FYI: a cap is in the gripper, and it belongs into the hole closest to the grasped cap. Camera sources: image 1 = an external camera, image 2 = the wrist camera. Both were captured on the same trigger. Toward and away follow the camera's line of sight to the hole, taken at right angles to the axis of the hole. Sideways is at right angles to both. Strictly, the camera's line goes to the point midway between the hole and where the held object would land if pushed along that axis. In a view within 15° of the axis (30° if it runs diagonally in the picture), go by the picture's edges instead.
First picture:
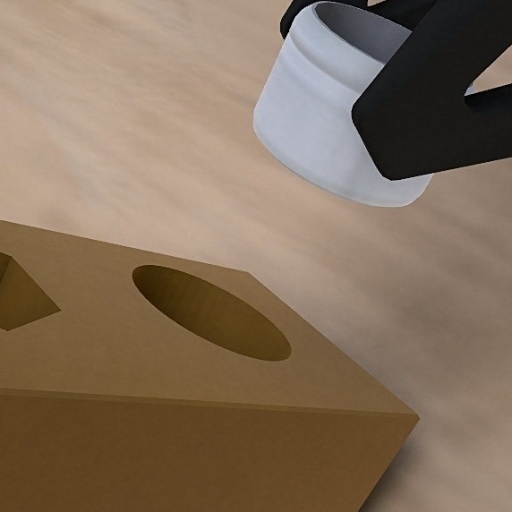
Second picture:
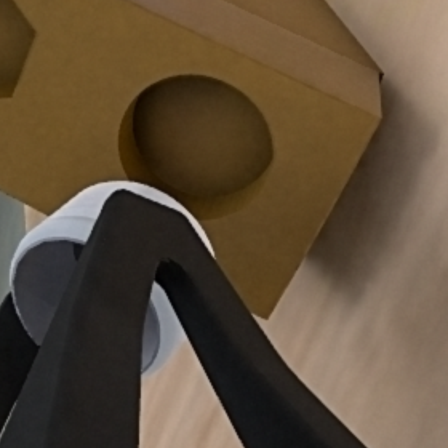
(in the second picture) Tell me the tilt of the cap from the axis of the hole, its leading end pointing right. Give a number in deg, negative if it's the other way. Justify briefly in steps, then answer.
Leading end at (141, 254)
10 mm back along its center line: (115, 280)
If it were straight, that would be at (127, 281)
The difference has a component of 10.9 px left
At about 5.65 px/mm, that's 10.9 / 5.65 = 1.9 mm
Its back end leans asin(1.9 / 10) = 11° that way, so its leading end points right
So: +11
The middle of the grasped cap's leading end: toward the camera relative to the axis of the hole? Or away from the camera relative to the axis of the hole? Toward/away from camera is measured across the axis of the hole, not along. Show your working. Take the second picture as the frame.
The second picture: leading end at (141, 254), hole at (194, 149)
The first picture: leading end at (332, 161), hole at (212, 311)
Let g be the gap along the axis, d the offset away from the second picture's camera, and s the offset to the right in the second picture
s ≈ 0.2 mm
In the second picture it looks 22.3 mm out along the axis: 0.41 g + 0.91 d = 22.3
In the first picture it looks 32.8 mm out along the axis: 0.96 g - 0.2 d + 0.22 s = 32.8
Solving: g = 35.9 mm, d = 8.3 mm
So: away
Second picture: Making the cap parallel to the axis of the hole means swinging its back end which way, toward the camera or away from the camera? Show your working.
If it were straight, the cap would be seen about 32° from end-on
It's seen about 40° from end-on
Its back end leans 40 - 32 = 8° away from the camera, so its leading end points toward the camera
So: toward
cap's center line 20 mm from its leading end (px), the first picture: (388, 53)
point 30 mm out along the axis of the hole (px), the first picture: (286, 171)
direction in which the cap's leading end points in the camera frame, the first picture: [-0.35, 0.72, 0.61]
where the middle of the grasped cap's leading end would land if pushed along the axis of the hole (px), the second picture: (179, 179)
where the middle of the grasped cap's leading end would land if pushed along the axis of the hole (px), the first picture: (237, 333)
